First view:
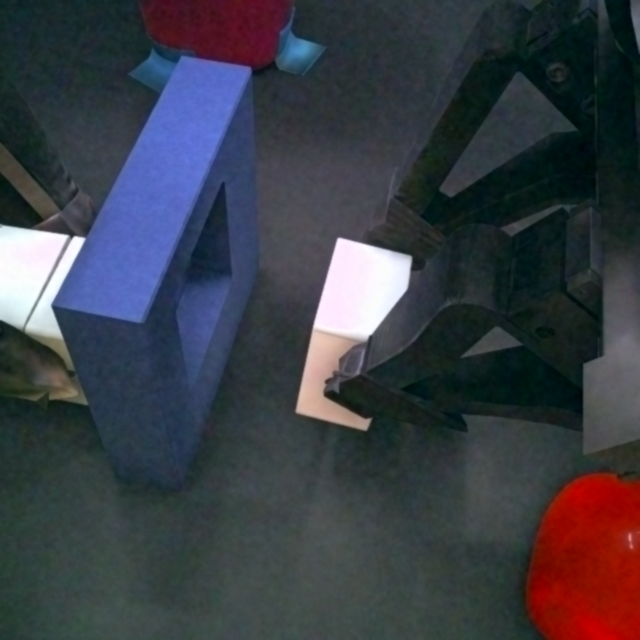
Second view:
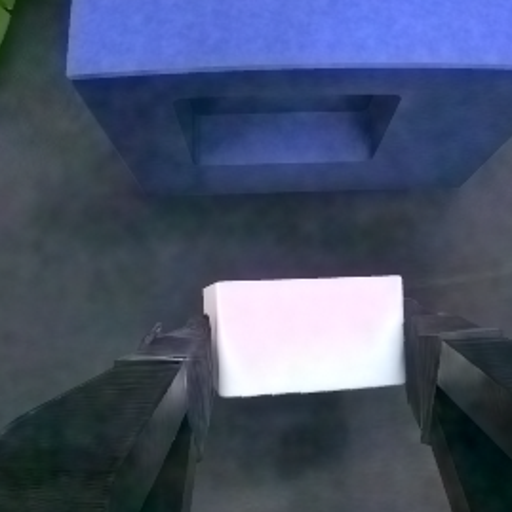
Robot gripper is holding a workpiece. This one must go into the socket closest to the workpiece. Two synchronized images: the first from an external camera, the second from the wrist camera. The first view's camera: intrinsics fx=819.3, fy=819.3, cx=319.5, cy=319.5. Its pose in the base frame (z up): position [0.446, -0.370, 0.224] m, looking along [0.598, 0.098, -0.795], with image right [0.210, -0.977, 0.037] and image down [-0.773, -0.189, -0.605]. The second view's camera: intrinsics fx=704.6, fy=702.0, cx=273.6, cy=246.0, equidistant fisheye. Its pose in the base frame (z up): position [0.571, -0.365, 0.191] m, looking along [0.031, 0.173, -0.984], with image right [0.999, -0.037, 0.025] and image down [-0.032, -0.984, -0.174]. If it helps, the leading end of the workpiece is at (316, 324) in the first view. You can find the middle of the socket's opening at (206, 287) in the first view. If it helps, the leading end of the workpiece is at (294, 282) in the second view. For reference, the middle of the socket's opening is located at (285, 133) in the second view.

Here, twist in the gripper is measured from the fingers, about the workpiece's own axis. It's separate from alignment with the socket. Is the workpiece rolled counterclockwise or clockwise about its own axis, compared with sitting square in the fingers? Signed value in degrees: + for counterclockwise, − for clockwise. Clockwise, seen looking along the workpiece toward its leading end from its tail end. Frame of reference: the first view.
-9
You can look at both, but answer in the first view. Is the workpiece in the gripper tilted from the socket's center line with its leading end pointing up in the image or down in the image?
Up
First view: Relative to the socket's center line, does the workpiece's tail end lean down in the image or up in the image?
Down
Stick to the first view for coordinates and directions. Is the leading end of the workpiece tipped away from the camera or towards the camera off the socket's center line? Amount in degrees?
Towards, 4 degrees
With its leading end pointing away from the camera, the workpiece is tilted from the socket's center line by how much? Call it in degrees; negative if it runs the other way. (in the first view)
-4
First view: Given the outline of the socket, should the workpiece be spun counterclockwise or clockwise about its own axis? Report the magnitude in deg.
Counterclockwise, 8 degrees
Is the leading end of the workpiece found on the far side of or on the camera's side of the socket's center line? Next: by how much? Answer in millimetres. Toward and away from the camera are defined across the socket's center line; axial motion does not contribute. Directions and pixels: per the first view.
Far side, 7 mm
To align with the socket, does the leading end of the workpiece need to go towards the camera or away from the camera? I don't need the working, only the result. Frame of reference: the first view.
Towards
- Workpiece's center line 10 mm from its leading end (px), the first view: (351, 333)
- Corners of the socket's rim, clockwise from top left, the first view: (224, 175), (232, 279), (190, 395), (173, 298)
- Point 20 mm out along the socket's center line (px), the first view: (278, 301)
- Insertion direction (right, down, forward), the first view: [-0.98, -0.19, 0.10]
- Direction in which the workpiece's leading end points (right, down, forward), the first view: [-0.97, -0.24, 0.02]
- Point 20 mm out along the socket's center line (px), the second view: (289, 226)
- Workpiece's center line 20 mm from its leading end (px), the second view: (298, 375)
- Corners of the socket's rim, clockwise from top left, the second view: (171, 99), (404, 92), (371, 161), (194, 166)
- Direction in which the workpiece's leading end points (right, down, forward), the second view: [-0.04, -1.00, 0.09]
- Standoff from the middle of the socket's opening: 30 mm
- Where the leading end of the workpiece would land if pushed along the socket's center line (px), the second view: (288, 146)
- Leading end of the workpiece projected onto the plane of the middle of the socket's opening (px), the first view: (210, 304)
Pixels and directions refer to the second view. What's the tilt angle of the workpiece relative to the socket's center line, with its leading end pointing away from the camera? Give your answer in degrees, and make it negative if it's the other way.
-5
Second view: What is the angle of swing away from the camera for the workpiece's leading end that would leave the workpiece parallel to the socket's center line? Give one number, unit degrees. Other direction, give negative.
+5
